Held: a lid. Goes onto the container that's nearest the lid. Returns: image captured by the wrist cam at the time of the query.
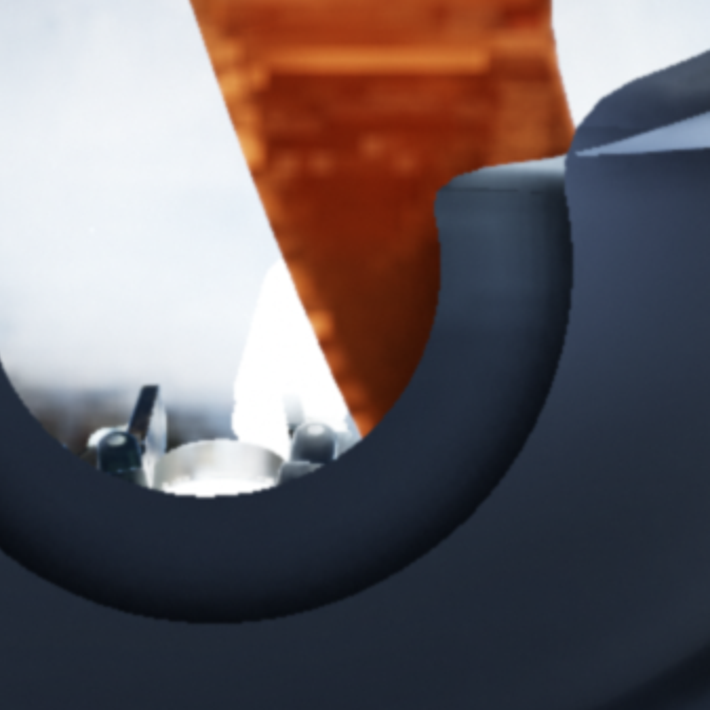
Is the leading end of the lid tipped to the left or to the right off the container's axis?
left
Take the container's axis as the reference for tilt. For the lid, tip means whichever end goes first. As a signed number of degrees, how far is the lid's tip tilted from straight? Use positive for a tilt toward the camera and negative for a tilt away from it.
+4°
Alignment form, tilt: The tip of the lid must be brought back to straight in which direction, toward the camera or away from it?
The tip must be brought back 4° away from the camera.
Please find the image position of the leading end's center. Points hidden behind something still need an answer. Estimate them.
[220, 476]
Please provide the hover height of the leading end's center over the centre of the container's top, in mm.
25.7
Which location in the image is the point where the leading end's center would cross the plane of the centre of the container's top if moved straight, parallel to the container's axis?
[237, 417]
